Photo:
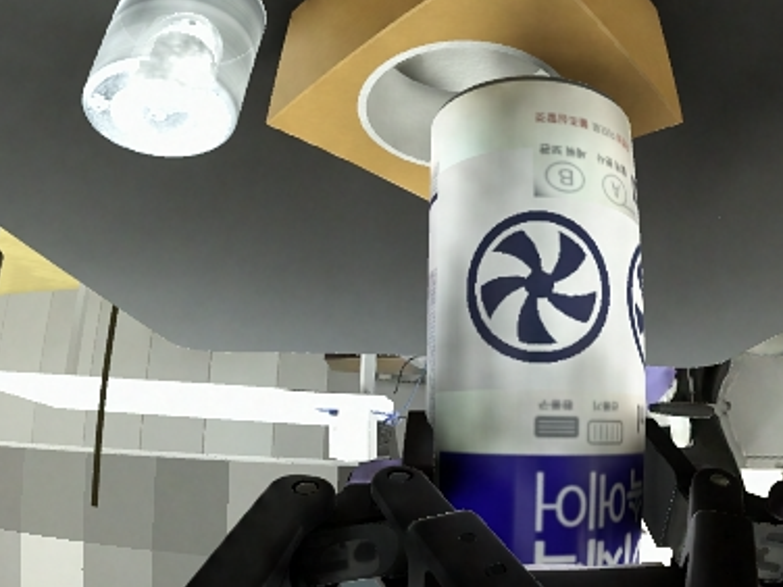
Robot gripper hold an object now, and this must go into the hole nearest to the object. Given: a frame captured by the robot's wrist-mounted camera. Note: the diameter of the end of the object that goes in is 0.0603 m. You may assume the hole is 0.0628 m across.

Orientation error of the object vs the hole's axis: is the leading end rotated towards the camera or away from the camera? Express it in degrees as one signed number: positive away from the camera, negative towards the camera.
-7
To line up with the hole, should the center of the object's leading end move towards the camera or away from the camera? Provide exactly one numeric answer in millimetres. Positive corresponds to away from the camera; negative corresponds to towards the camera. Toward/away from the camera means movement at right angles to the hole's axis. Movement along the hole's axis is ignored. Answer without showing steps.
1.4
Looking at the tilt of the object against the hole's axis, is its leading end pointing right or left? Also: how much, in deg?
0°
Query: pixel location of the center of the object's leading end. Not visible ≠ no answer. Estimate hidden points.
(530, 126)
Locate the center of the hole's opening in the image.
(466, 114)
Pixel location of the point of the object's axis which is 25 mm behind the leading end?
(533, 199)
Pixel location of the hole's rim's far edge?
(471, 167)
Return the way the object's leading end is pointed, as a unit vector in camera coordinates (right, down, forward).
[0.02, -1.00, 0.02]
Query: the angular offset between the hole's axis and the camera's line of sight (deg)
52
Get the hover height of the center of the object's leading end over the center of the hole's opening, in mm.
5.9
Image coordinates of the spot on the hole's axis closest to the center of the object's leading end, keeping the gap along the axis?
(466, 129)
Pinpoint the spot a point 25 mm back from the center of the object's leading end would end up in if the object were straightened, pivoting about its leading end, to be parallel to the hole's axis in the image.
(533, 194)
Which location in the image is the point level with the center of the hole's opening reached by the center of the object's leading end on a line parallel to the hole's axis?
(529, 111)
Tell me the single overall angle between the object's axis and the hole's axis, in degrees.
7
